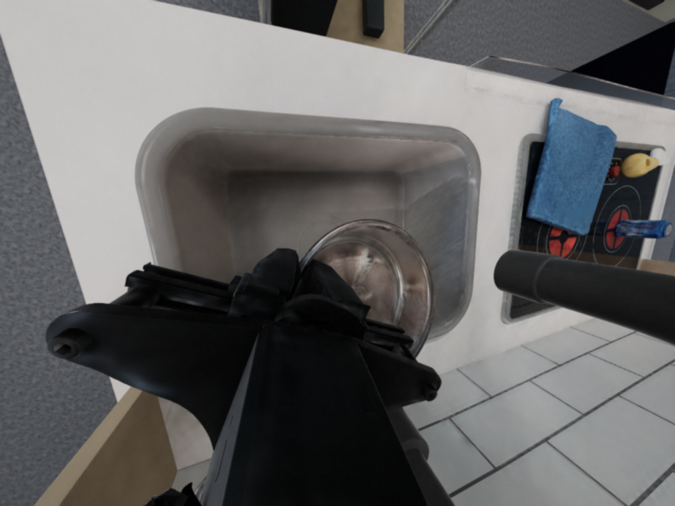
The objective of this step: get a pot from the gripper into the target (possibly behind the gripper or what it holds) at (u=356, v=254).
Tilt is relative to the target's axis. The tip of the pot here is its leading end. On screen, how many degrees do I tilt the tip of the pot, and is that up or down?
9°, up

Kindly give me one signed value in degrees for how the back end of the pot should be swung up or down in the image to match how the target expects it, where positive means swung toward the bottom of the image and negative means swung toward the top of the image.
+9°

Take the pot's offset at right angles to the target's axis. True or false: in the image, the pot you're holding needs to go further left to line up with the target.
False

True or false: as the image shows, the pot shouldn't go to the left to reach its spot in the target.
True

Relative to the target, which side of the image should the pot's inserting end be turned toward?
Right

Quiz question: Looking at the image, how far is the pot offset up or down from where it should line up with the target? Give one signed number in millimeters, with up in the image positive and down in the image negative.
-27.0 mm

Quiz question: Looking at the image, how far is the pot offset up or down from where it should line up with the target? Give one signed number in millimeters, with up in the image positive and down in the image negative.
-27.0 mm

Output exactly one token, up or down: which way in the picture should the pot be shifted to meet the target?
up
